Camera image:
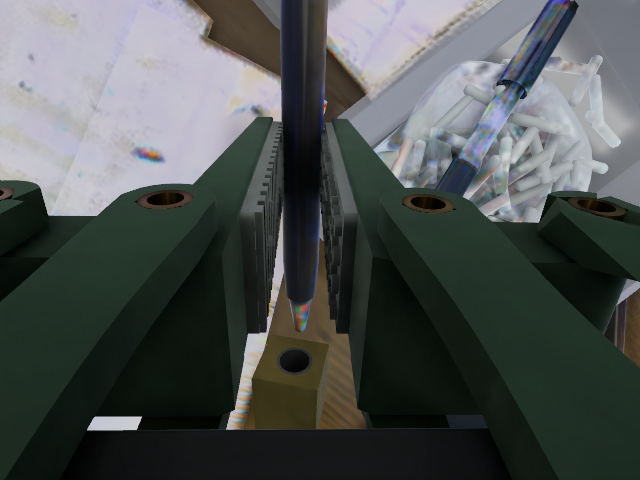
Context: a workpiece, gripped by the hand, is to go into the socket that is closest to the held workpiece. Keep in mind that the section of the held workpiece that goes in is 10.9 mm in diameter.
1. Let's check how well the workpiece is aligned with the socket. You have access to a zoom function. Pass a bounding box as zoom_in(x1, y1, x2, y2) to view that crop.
zoom_in(210, 240, 370, 400)
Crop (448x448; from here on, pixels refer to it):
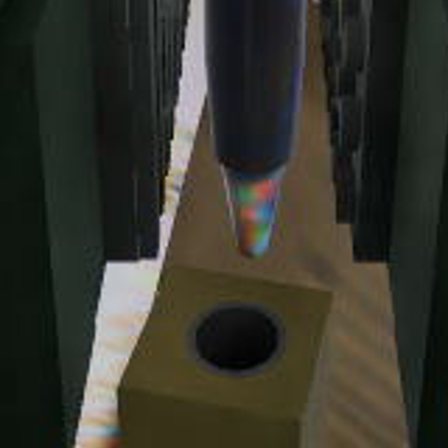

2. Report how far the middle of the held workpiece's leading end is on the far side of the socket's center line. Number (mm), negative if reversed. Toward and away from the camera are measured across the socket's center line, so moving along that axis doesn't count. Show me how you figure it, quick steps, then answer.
Leading end at (252, 258), socket at (236, 338)
Gap along the axis ≈ 11.2 mm
Pushed straight in, it lands at (251, 317)
Its miss has a component of 20.2 px to the far side
Scale that way ≈ 5.49 px/mm
Offset = 20.2 / 5.49 = 3.7 mm
Final answer: 3.7

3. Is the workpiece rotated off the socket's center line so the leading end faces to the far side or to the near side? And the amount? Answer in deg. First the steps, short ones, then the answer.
Leading end at (252, 258)
30 mm back along its center line: (254, 72)
If it were straight, that would be at (254, 74)
The difference has a component of 2.5 px to the far side
At about 4.7 px/mm, that's 2.5 / 4.7 = 0.5 mm
Its rear end leans asin(0.5 / 30) = 1° that way, so its leading end points to the near side
Final answer: near side, 1°

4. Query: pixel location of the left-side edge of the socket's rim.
(194, 338)

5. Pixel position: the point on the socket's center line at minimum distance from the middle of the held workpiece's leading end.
(237, 278)
